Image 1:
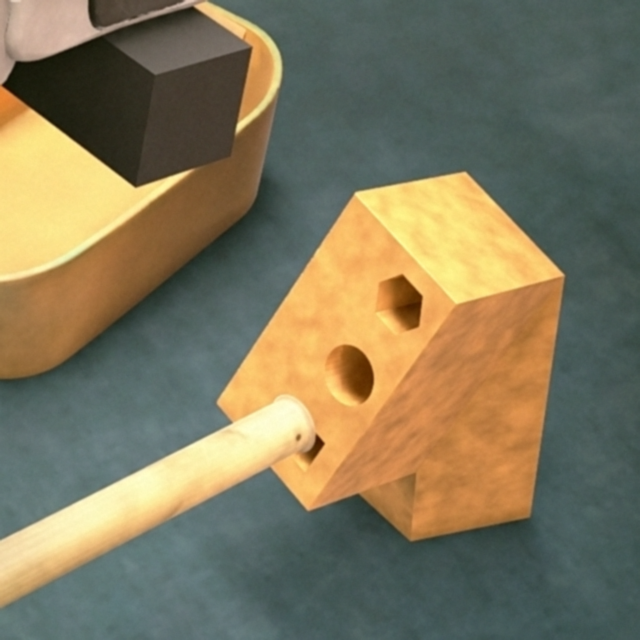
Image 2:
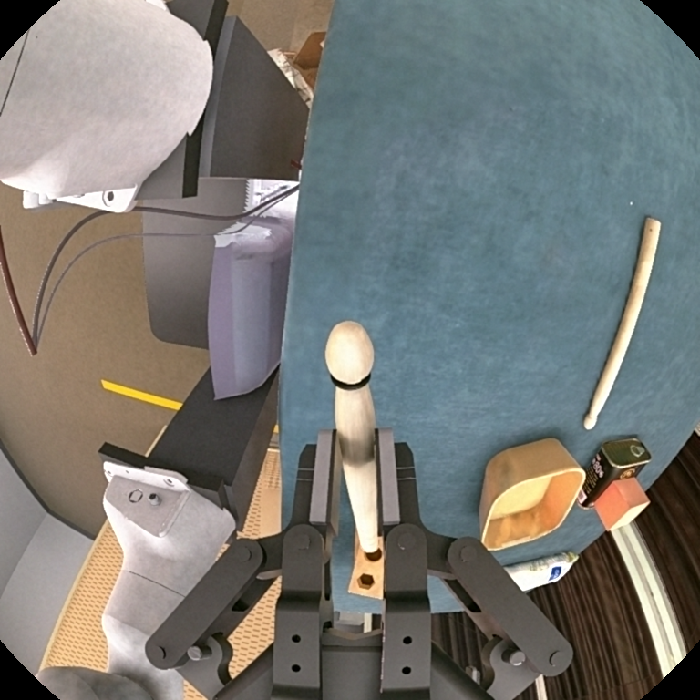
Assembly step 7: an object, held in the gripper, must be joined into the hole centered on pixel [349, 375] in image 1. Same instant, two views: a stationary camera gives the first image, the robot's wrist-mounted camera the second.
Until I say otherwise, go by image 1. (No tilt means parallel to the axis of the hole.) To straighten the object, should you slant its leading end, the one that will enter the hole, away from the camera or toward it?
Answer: away
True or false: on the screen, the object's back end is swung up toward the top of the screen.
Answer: False
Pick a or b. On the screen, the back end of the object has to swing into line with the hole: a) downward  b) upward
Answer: b
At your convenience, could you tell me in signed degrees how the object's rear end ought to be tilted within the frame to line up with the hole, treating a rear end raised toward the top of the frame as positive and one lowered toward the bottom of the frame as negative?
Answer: +8°
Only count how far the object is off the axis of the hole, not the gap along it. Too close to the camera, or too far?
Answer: Too far.
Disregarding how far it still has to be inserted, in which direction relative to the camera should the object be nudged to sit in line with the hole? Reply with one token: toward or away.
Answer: toward
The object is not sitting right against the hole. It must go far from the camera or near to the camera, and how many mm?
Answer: Near to the camera, by 6.2 mm.
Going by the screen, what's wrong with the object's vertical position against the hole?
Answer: It's low
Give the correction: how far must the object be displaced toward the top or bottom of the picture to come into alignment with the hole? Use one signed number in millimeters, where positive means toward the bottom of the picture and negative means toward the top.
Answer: -8.5 mm
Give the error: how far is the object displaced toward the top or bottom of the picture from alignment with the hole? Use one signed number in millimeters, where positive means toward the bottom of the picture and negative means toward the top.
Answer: +8.5 mm
